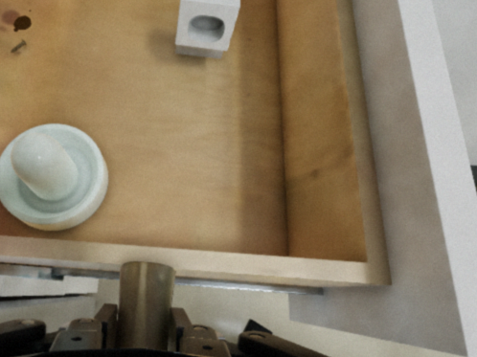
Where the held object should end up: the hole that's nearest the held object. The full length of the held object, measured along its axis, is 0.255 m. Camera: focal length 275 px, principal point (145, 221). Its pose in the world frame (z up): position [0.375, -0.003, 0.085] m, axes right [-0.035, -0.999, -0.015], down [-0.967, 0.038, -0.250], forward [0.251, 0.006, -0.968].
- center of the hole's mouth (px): (205, 29)
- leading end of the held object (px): (148, 269)
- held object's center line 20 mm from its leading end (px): (145, 302)
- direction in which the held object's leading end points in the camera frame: [0.09, -0.76, 0.65]
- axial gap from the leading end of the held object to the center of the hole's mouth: 227.9 mm
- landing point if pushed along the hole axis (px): (186, 43)
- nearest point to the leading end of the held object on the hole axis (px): (178, 266)
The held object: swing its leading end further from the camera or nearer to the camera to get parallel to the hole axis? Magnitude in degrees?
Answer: nearer, 13.1°
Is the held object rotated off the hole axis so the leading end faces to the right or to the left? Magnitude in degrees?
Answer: left, 4.4°
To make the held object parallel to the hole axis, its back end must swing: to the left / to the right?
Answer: left
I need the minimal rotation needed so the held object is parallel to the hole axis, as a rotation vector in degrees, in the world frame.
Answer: [-4, -13, -4]
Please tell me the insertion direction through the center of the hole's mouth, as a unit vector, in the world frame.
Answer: [0.95, -0.20, -0.22]
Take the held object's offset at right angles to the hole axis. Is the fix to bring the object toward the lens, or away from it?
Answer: Toward the lens, 14.2 mm.
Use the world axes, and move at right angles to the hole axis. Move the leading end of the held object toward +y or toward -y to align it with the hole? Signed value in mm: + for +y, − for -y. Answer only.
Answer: -16.3
